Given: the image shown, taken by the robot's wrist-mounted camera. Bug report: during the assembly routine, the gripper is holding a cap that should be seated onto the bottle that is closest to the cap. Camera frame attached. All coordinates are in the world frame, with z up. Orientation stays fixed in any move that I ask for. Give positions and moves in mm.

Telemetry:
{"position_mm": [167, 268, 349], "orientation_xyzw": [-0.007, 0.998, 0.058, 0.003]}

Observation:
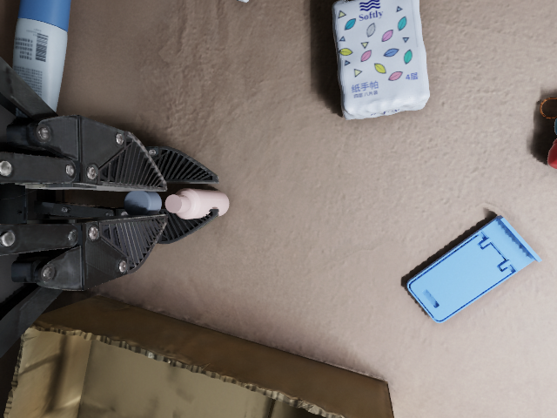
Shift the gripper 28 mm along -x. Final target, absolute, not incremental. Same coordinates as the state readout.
[139, 268, 349]
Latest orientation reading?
[-0.007, 0.998, 0.058, 0.003]
